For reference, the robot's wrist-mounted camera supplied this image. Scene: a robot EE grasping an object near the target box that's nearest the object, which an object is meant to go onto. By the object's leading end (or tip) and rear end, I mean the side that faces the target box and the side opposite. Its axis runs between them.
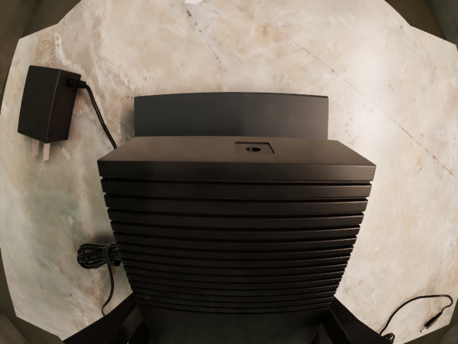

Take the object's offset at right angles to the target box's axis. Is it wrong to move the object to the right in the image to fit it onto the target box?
Yes
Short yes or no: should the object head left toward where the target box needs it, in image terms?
Yes
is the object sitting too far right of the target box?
yes
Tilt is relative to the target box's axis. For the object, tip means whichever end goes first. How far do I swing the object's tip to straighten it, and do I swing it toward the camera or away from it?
9°, away from the camera
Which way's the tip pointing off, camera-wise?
Toward the camera.
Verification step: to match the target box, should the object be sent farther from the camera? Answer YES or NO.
NO
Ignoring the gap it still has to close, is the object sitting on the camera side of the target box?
No
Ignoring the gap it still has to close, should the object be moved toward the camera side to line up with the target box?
Yes
